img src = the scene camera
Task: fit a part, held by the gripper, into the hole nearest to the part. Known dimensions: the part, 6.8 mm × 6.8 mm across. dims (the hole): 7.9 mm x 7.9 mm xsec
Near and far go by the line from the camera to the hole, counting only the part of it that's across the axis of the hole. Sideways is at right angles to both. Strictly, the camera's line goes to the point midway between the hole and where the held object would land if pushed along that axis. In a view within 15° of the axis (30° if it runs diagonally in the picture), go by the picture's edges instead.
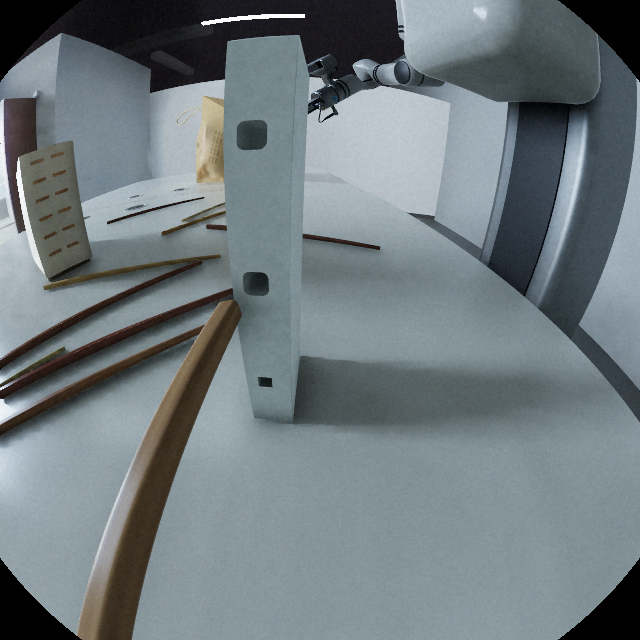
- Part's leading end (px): [230, 308]
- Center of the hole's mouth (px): [255, 284]
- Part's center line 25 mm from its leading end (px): [200, 364]
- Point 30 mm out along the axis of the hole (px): [225, 350]
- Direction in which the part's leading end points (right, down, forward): [0.03, -0.55, 0.83]
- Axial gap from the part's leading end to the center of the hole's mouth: 3.9 mm
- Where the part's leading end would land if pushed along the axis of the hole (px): [234, 302]

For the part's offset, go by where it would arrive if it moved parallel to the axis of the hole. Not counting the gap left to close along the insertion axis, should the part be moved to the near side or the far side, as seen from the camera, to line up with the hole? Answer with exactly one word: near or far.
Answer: near

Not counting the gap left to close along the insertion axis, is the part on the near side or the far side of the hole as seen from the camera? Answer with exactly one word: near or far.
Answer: far

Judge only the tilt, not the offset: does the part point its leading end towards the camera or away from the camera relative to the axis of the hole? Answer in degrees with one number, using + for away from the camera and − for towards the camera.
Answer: 1

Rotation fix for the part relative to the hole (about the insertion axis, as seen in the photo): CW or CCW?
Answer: CW

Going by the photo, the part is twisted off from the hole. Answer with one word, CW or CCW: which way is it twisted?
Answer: CCW

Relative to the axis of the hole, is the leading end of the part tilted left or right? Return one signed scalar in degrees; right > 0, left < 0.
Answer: 1

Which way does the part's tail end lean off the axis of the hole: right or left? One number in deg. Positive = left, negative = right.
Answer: 1
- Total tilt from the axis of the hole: 1°
